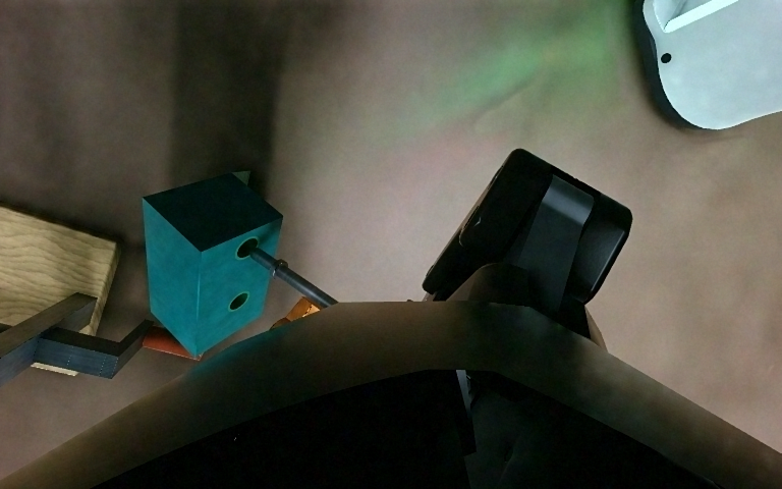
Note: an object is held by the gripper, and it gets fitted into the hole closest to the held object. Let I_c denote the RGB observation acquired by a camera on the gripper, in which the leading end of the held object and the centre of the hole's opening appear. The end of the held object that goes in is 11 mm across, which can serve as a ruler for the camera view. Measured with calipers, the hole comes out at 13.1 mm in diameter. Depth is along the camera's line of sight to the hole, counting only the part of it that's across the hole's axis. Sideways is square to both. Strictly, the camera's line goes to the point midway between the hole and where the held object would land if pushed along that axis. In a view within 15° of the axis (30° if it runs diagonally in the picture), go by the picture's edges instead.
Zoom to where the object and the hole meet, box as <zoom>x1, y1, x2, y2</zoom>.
<zoom>190, 210, 300, 320</zoom>
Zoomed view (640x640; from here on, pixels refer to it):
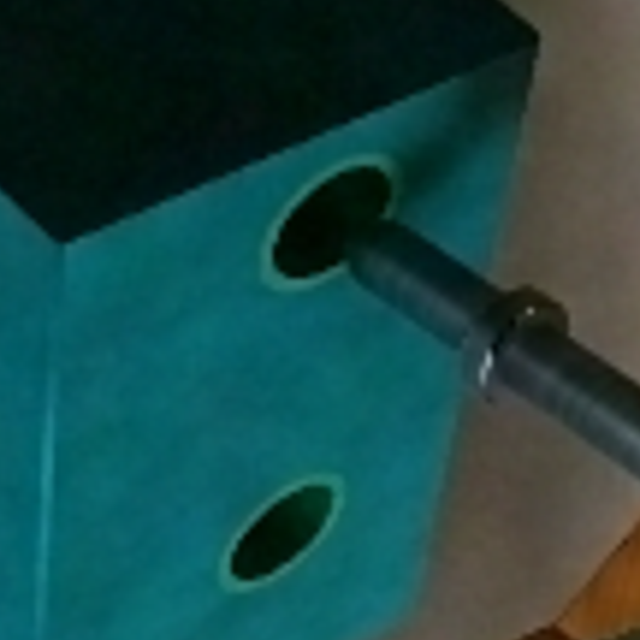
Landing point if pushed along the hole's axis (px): (351, 231)
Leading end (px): (361, 240)
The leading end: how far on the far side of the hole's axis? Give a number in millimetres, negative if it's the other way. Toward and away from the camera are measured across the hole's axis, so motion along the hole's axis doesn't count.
3.5
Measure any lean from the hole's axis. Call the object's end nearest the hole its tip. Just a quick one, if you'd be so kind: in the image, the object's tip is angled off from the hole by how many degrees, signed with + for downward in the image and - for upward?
+6°
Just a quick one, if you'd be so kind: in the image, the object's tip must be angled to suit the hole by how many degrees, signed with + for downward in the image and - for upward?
-6°
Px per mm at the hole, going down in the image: 11.0
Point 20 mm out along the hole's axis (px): (478, 352)
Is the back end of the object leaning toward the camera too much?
Yes
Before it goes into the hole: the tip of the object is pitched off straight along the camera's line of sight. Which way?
Away from the lens
